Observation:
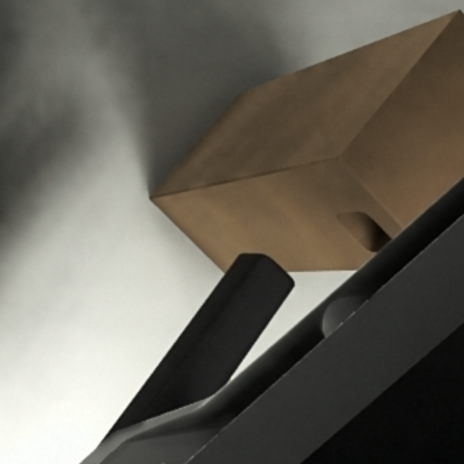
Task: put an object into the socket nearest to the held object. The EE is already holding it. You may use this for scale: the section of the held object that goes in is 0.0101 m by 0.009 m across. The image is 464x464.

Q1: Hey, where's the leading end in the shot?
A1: [269, 266]
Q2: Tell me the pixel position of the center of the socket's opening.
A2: [367, 232]
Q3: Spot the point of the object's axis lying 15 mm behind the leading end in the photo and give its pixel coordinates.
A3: [220, 334]
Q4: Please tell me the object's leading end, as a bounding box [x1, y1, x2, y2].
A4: [241, 250, 297, 283]
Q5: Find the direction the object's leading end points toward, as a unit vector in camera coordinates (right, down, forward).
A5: [0.58, -0.77, 0.26]
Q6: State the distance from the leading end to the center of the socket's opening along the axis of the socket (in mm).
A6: 16
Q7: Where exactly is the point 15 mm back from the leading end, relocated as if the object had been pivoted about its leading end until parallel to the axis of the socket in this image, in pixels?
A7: [216, 331]
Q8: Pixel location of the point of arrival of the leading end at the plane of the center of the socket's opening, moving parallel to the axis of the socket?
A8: [322, 201]
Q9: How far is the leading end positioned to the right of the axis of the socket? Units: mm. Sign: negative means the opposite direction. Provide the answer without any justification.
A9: -10
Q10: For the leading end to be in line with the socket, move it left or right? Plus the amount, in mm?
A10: 10 mm right
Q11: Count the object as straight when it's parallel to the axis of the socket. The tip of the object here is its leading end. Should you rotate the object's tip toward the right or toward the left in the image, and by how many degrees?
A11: Toward the right, 3°
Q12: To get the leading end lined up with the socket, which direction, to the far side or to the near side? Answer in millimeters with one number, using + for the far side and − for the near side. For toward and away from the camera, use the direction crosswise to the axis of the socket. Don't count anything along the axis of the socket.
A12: -2
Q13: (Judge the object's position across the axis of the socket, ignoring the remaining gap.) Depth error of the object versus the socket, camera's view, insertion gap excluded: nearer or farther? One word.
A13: farther
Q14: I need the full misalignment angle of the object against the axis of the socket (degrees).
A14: 3
